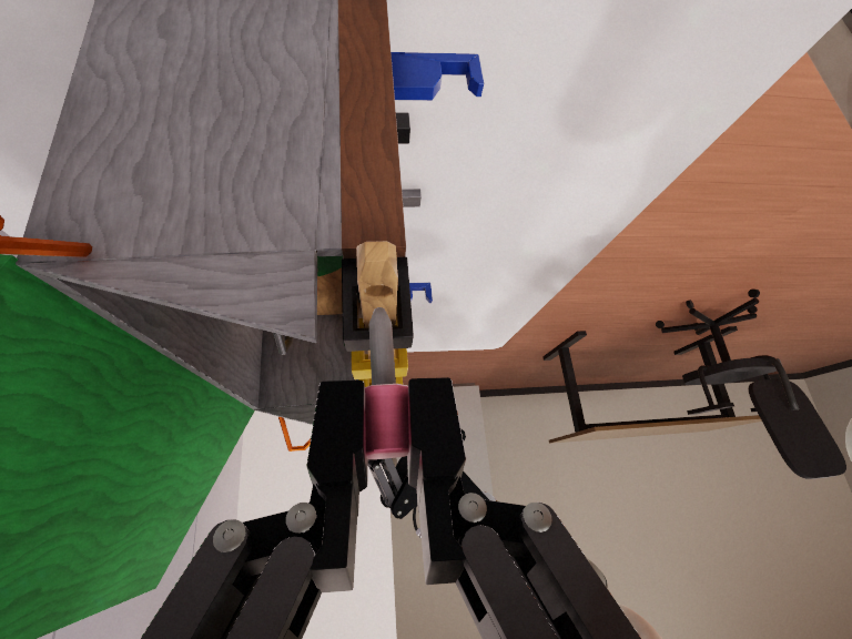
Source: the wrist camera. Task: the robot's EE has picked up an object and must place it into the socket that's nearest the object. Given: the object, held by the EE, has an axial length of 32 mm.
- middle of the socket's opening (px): [378, 291]
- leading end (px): [379, 308]
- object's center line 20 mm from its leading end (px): [384, 395]
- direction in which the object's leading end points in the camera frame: [-0.09, -0.92, 0.38]
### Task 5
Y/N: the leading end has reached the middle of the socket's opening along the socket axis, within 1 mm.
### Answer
no
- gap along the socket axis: 5.4 mm
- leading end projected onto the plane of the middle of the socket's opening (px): [378, 287]
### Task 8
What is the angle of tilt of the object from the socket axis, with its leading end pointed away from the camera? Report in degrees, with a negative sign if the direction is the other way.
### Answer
1
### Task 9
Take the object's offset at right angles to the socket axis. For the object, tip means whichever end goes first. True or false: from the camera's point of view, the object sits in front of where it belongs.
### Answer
True
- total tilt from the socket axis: 1 degree
